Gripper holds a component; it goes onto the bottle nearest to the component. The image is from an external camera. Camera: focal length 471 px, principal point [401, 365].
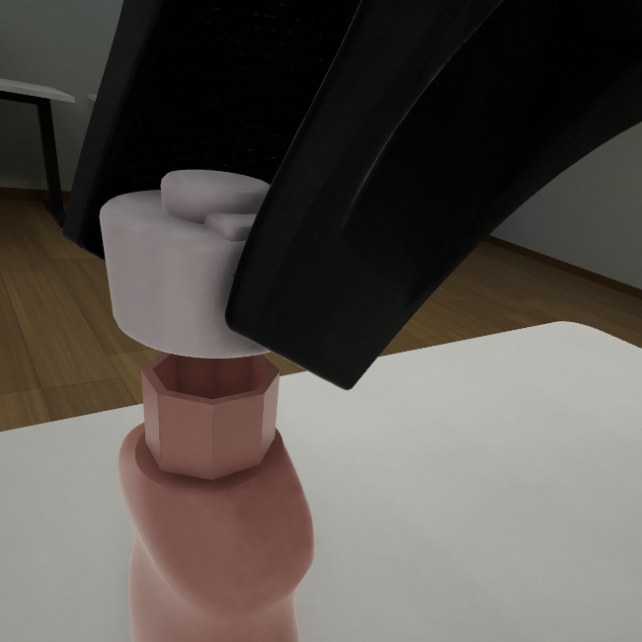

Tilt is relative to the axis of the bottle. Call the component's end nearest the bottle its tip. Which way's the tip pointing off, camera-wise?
Away from the camera.
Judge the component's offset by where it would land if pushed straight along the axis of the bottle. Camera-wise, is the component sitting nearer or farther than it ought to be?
nearer
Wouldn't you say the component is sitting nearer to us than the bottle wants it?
Yes
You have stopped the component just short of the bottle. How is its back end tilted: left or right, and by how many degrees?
Left, 2.2°
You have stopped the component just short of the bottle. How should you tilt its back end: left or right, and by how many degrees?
Right, 2.2°
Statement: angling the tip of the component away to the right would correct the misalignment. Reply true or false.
false
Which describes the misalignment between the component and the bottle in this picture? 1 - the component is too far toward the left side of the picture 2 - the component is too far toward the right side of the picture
2
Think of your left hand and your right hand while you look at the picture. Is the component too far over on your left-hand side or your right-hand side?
It's too far over on the right-hand side.
